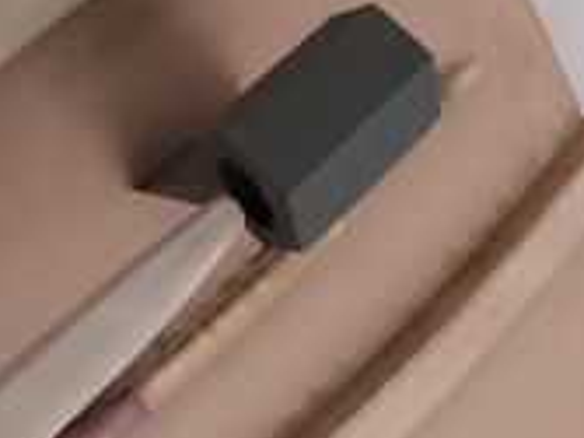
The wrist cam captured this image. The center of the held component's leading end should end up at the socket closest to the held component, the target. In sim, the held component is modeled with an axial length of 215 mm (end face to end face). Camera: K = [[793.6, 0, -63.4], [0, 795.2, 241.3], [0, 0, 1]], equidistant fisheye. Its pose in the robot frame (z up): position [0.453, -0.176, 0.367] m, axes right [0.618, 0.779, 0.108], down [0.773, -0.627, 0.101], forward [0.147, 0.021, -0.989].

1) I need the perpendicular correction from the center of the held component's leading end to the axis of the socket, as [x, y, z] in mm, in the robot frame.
[-0.5, 0.0, 0.3]
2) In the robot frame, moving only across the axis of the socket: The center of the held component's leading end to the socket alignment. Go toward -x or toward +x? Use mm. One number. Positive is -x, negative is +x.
1
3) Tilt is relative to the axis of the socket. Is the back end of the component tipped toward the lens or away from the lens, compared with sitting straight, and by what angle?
Toward the lens, 8°
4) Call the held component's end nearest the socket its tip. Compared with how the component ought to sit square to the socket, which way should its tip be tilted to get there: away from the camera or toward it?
Toward it
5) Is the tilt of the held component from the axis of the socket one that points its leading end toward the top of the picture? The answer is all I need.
yes
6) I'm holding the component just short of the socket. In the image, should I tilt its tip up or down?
Down
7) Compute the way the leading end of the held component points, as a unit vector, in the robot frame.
[0.00, 0.99, -0.14]
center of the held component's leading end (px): x=234, y=207
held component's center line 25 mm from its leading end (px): x=137, y=302
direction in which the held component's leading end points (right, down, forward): [0.75, -0.64, 0.16]
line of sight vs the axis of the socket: 69°
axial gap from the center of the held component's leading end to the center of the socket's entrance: 3 mm
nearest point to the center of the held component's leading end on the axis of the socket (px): x=233, y=205
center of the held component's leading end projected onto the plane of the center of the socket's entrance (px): x=246, y=196
